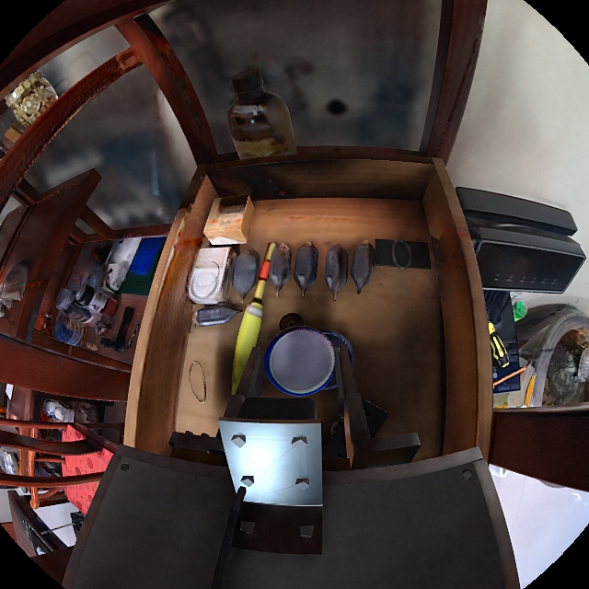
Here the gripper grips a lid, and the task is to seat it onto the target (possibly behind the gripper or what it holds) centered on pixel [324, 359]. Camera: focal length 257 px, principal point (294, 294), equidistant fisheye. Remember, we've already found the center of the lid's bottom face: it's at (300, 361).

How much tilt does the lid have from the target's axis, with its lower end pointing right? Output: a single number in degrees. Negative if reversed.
-2
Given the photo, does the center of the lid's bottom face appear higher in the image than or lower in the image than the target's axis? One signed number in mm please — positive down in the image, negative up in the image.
+3.6
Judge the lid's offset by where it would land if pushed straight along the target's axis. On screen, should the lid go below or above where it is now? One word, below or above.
above
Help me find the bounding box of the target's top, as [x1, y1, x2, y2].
[293, 329, 355, 390]
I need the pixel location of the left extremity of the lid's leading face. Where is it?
(265, 361)
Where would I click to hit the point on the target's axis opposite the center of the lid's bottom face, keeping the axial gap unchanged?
(323, 355)
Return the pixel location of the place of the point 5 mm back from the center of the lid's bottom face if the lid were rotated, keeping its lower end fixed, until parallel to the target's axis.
(299, 360)
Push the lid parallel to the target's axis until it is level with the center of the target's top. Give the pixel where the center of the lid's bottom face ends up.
(303, 365)
